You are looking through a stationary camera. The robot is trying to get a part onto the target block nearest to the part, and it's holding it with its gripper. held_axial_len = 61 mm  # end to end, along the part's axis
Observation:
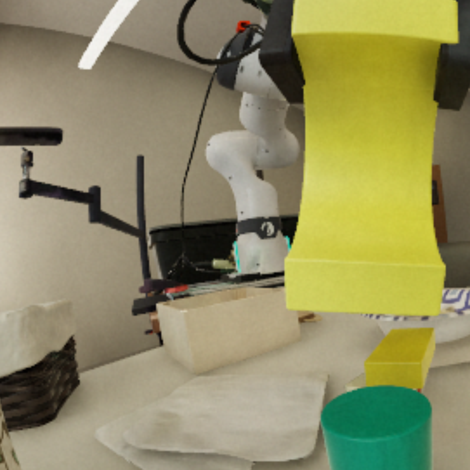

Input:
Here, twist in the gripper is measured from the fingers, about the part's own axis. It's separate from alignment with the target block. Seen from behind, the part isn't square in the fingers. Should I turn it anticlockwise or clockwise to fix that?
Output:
clockwise

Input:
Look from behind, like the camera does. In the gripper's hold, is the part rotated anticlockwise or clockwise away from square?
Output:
It's rotated anticlockwise by 7.3 degrees.

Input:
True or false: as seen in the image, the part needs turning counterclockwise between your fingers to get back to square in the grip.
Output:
False

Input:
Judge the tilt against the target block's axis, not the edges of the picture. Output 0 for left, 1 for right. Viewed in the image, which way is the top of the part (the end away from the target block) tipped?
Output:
1

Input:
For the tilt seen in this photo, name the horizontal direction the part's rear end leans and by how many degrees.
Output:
Right, 8.2°

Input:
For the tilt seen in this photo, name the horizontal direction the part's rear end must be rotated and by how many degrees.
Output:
Left, 8.2°

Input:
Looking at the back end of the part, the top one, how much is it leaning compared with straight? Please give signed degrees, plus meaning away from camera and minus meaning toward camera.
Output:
-12.8°

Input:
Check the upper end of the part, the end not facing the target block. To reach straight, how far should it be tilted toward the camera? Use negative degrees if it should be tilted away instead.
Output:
-12.8°
